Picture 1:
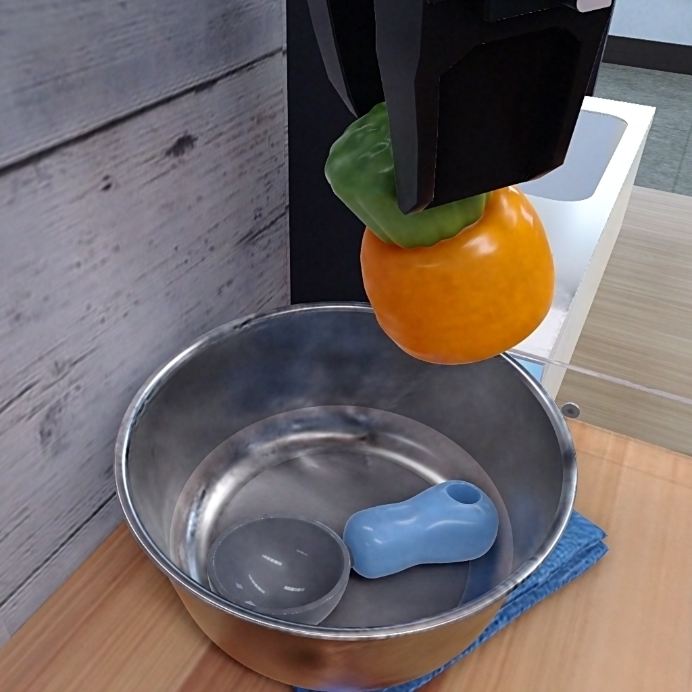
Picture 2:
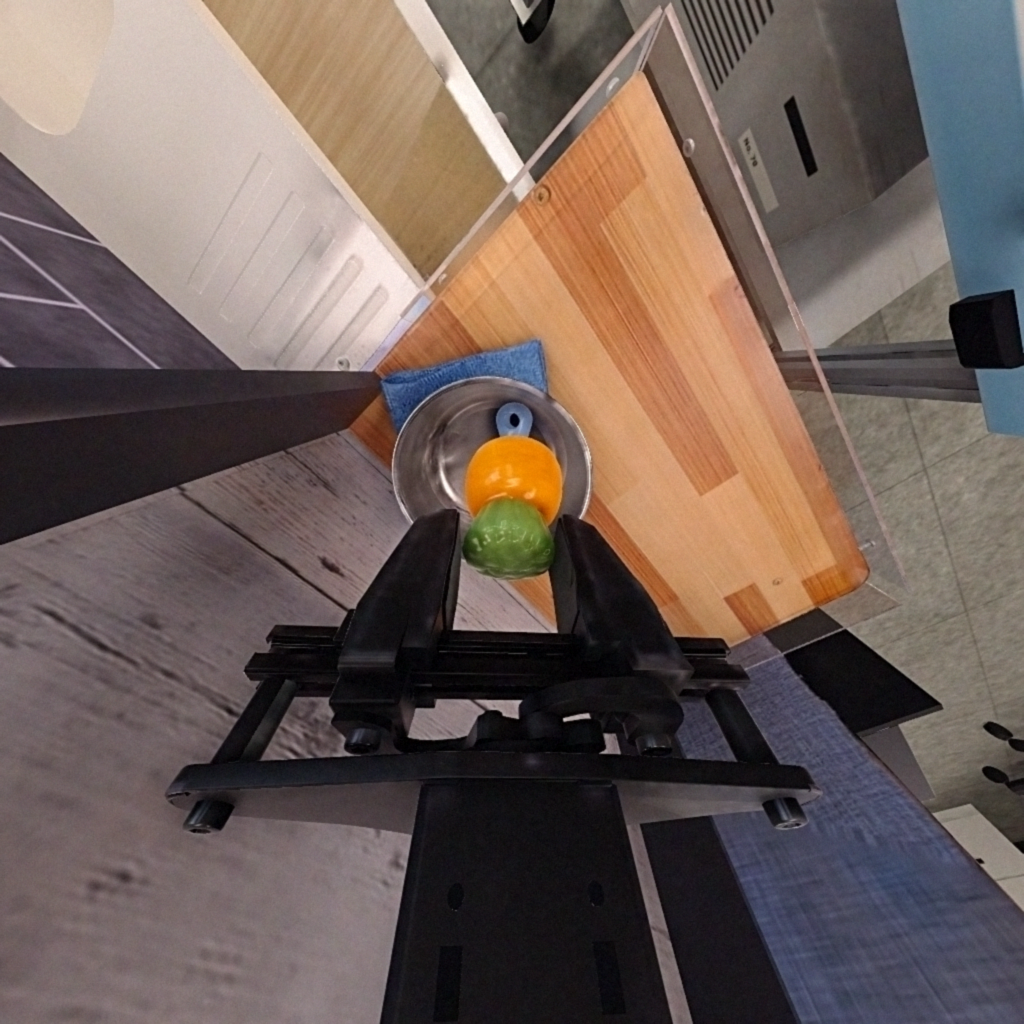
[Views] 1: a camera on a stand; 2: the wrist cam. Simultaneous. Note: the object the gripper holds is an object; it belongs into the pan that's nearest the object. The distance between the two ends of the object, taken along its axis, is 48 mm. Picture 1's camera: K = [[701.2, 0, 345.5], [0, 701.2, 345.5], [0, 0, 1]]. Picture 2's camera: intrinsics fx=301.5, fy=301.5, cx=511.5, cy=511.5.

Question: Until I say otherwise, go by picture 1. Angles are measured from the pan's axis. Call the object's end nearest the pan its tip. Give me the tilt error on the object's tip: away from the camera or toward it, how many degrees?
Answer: Away from the camera, 12.1°
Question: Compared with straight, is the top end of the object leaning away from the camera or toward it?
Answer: Toward
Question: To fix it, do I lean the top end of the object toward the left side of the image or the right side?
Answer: Right side
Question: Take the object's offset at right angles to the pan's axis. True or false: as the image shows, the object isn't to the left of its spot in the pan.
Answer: True
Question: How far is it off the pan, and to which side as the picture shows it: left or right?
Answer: 25.5 mm to the right
